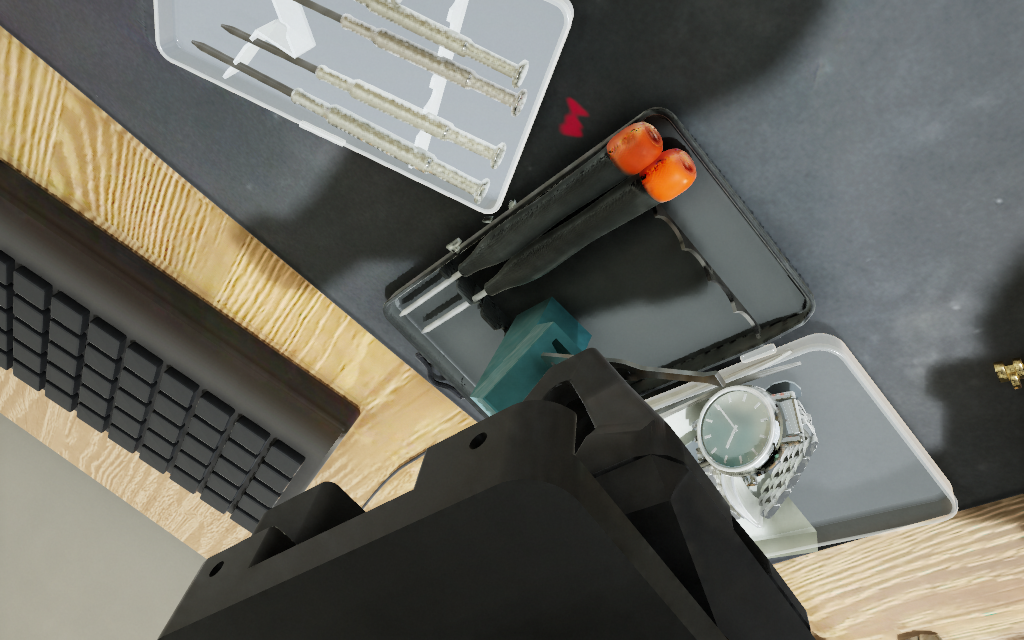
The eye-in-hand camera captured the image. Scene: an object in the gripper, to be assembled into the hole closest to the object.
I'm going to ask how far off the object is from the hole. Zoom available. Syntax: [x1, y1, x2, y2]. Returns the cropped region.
[490, 310, 600, 420]
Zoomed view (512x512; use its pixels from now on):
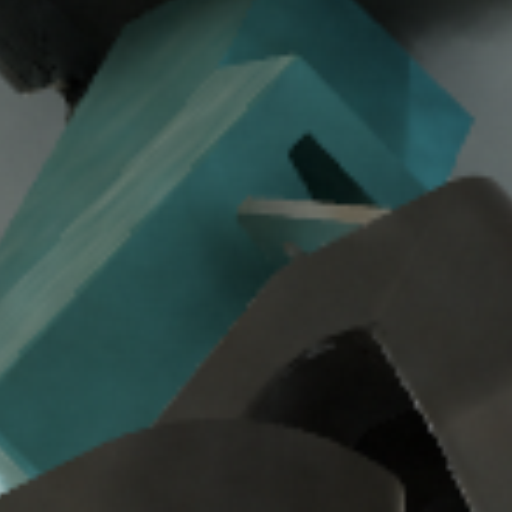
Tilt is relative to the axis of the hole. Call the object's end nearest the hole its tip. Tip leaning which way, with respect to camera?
Toward the camera.
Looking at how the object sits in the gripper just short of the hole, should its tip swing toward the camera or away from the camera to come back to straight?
Its tip should swing 14° away from the camera.
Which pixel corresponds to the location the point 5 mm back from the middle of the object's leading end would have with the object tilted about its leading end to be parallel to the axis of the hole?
(293, 242)
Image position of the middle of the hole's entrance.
(337, 195)
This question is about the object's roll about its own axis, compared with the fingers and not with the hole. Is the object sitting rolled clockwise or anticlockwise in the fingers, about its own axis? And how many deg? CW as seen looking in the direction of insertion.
0 degrees
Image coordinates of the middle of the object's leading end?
(264, 243)
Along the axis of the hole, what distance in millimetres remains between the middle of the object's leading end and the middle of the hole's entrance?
1.4 mm
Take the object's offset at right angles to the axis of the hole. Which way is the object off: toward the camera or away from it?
Toward the camera, 5.5 mm.
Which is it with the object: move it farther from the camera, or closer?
Move it farther from the camera, 5.5 mm.
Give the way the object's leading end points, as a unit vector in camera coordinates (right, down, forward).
[-0.52, -0.01, 0.85]
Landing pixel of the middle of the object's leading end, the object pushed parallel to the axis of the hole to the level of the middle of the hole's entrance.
(256, 244)
